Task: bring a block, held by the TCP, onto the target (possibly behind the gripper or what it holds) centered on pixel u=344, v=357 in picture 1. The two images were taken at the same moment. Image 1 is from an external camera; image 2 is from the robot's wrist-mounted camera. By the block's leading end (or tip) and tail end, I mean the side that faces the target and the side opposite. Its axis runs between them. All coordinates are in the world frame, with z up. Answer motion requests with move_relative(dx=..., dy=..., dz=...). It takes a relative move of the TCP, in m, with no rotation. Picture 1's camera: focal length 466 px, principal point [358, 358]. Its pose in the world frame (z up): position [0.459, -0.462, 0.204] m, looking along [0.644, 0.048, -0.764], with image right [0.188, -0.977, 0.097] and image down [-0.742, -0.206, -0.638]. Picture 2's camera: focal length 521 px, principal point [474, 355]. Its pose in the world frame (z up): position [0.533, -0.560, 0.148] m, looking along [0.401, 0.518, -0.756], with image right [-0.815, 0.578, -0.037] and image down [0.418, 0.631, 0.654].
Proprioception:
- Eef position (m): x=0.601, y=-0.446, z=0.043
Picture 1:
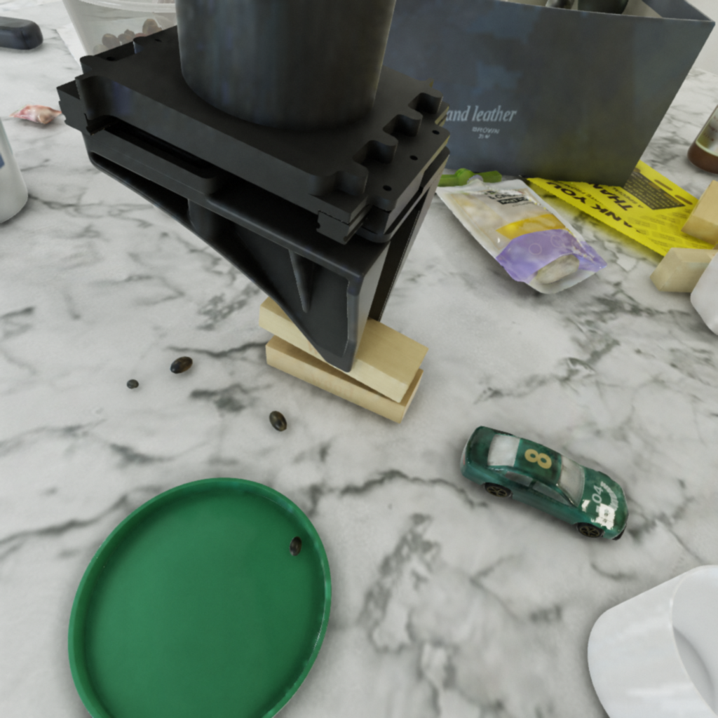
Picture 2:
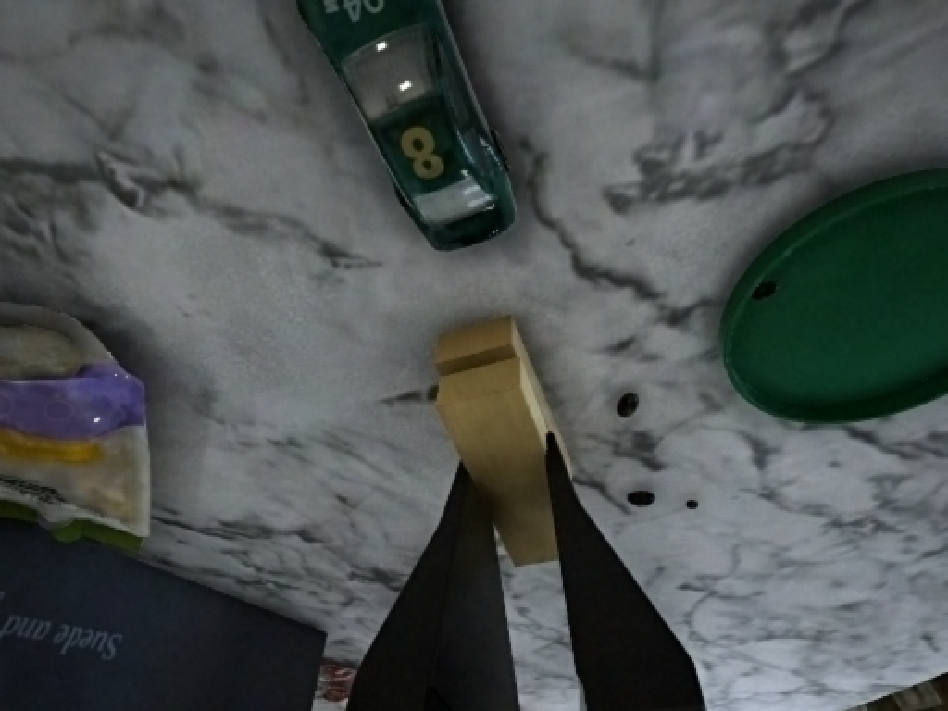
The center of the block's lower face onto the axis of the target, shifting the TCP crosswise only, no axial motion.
move_relative(dx=0.001, dy=-0.003, dz=0.000)

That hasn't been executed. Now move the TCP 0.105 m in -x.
move_relative(dx=-0.105, dy=0.000, dz=0.000)
